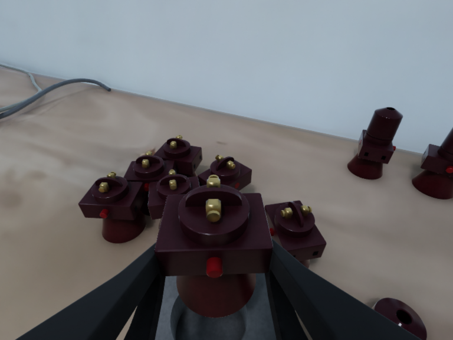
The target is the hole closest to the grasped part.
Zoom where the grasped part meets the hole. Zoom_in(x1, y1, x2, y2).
zoom_in(120, 70, 390, 340)
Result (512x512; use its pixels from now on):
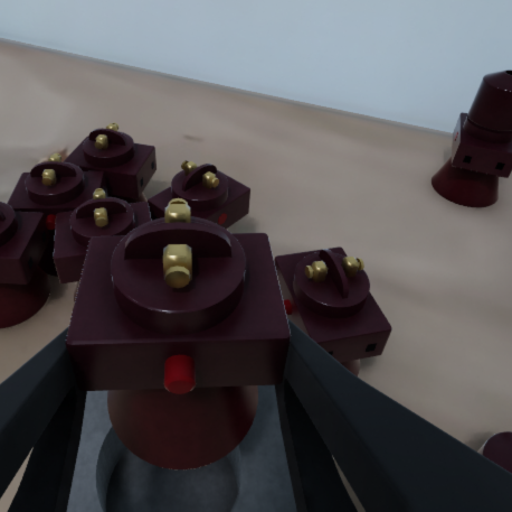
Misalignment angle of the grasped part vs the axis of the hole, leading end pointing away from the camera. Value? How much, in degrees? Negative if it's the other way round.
-1
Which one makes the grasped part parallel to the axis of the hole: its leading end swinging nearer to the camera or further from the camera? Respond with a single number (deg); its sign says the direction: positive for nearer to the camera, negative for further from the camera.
-1
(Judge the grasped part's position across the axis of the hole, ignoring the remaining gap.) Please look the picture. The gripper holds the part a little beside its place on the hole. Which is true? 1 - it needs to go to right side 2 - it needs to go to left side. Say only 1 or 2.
2
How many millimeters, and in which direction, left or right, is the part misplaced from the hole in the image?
5.7 mm, right
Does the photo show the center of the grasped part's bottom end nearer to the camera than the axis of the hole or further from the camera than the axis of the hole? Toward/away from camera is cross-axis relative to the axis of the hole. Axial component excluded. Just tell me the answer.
further
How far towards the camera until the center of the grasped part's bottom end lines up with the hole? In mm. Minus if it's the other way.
8.9
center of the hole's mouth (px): (169, 462)
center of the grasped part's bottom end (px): (183, 389)
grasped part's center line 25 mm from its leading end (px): (181, 337)
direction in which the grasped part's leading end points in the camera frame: [-0.01, 0.81, 0.59]
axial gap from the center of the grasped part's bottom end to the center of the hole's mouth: 25.8 mm
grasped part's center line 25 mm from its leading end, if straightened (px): (180, 339)
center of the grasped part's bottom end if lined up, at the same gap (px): (165, 422)
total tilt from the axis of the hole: 1 degree
